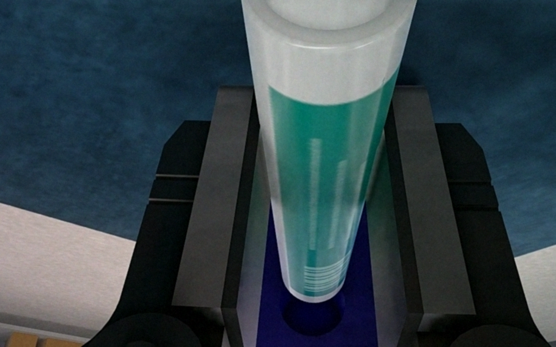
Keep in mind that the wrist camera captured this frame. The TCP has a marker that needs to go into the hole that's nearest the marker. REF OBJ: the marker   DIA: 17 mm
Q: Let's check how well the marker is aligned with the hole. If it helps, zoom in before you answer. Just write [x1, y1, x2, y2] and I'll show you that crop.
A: [250, 107, 490, 347]
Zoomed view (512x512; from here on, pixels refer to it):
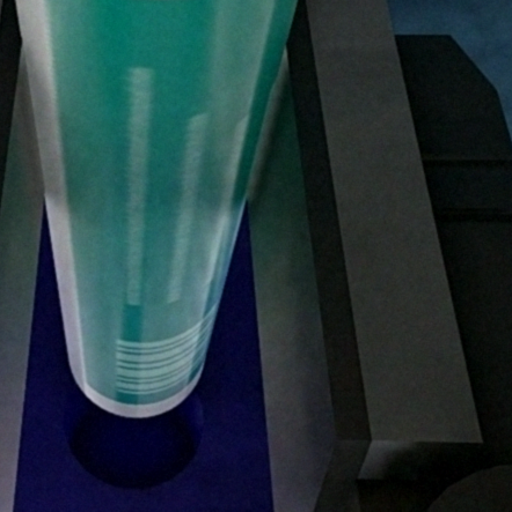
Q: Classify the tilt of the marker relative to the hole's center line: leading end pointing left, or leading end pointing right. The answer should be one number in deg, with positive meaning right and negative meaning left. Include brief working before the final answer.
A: Leading end at (136, 350)
50 mm back along its center line: (144, 197)
If it were straight, that would be at (140, 152)
The difference has a component of 4.9 px right
At about 11.52 px/mm, that's 4.9 / 11.52 = 0.4 mm
Its tail end leans asin(0.4 / 50) = 0° that way
Final answer: 0
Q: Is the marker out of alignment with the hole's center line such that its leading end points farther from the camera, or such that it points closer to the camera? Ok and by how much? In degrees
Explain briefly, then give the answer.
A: If it were straight, the marker would be seen about 20° from end-on
It's seen about 15° from end-on
Its tail end leans 20 - 15 = 5° closer to the camera, so its leading end points farther from the camera
Final answer: 5 degrees farther
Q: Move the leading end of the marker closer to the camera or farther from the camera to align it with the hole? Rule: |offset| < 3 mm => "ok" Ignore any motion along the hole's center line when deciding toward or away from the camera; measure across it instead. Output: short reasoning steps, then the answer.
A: Leading end at (136, 350), hole at (133, 417)
Gap along the axis ≈ 12.1 mm
Pushed straight in, it lands at (135, 381)
Its miss has a component of 36.1 px farther from the camera
Scale that way ≈ 7.3 px/mm
Offset = 36.1 / 7.3 = 4.9 mm
Final answer: closer
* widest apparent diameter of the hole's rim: 141 px
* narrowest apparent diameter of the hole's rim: 136 px
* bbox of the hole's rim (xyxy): [63, 351, 203, 488]
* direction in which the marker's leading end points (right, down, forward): [0.05, 0.43, 0.90]
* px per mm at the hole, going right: 7.6
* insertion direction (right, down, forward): [0.05, 0.50, 0.86]
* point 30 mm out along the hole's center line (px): (134, 336)
